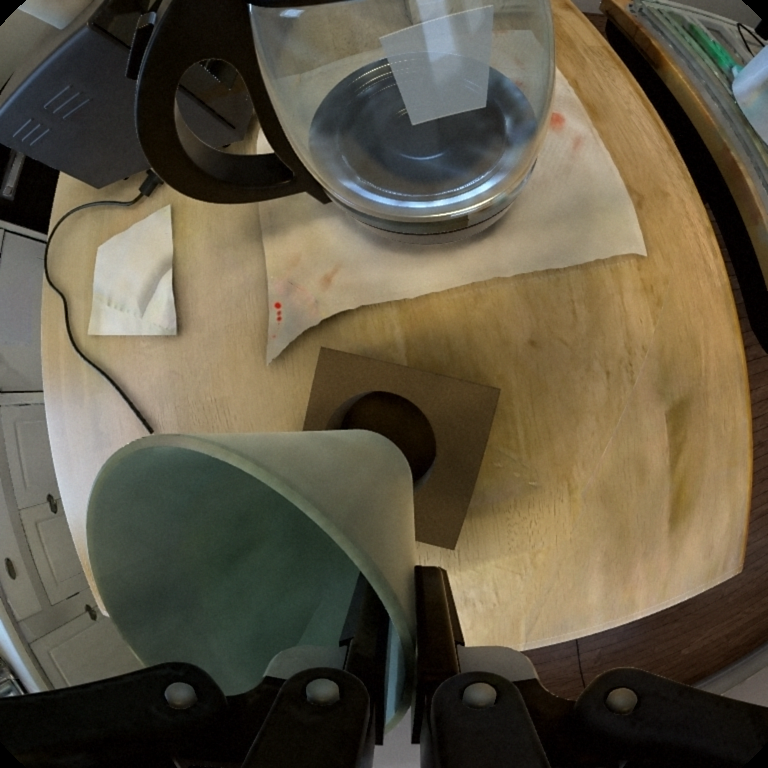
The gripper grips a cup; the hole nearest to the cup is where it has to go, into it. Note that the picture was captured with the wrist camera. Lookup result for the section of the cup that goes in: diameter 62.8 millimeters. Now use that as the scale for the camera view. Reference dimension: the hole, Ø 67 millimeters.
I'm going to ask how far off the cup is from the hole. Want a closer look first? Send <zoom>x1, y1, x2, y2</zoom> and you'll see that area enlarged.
<zoom>170, 310, 530, 670</zoom>
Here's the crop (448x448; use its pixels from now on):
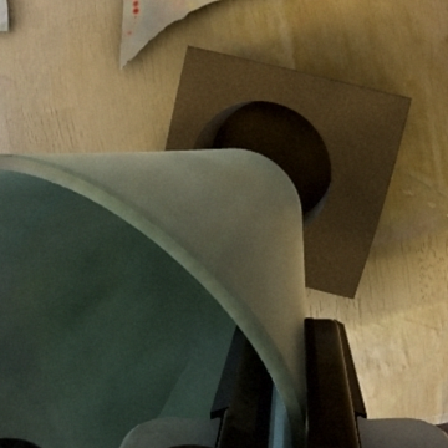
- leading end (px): (236, 212)
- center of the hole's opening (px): (258, 173)
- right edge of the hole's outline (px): (331, 175)
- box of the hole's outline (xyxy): [190, 100, 331, 241]
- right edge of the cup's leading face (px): (302, 215)
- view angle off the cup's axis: 22°
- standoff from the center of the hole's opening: 25.1 mm
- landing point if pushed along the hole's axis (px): (250, 198)
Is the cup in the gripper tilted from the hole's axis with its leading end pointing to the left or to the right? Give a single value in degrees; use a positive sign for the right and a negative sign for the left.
0
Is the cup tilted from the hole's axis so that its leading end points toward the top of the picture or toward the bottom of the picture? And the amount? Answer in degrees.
up, 1°
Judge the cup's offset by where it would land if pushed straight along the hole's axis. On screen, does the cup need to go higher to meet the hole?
Yes
